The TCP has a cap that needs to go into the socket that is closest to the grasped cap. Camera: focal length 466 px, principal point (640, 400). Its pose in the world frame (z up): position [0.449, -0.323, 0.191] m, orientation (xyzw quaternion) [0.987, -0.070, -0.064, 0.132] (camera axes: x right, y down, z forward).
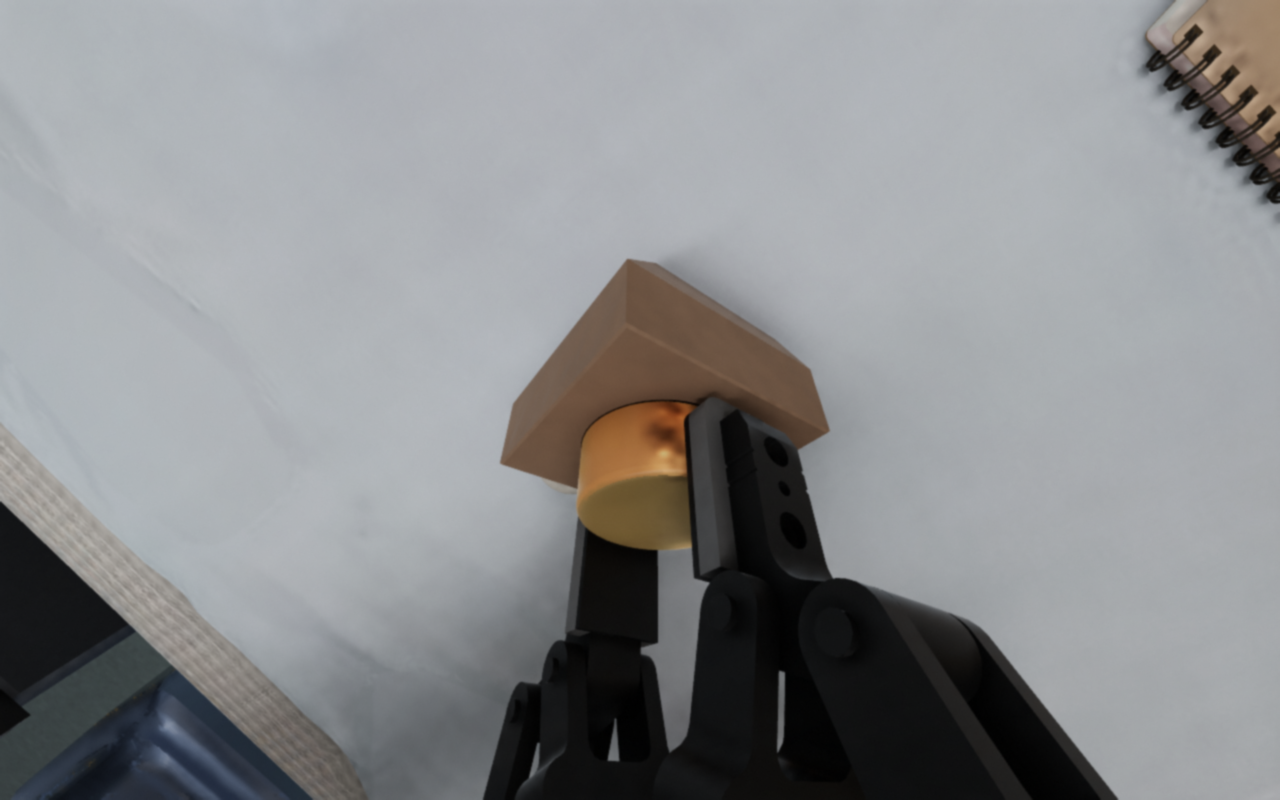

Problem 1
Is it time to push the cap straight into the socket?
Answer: Yes. It's lined up and straight, so push it straight in.
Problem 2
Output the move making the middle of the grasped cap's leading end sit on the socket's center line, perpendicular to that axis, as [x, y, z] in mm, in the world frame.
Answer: [-0.1, -0.3, -0.2]
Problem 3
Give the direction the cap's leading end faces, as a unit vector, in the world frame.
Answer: [0.01, 0.56, -0.83]
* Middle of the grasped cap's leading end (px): (660, 451)
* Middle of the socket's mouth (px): (660, 450)
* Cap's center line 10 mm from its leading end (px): (661, 485)
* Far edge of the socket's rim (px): (662, 489)
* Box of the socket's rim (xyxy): [580, 399, 741, 489]
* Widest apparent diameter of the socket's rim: 161 px
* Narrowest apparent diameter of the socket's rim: 89 px
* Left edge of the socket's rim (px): (581, 452)
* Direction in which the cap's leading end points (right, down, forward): [0.02, -0.76, 0.65]
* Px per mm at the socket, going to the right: 3.9
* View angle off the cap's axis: 56°
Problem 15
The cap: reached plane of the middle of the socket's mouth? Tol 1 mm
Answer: Yes
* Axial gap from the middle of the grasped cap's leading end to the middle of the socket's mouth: 0.5 mm
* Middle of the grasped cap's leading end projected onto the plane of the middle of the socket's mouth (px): (660, 449)
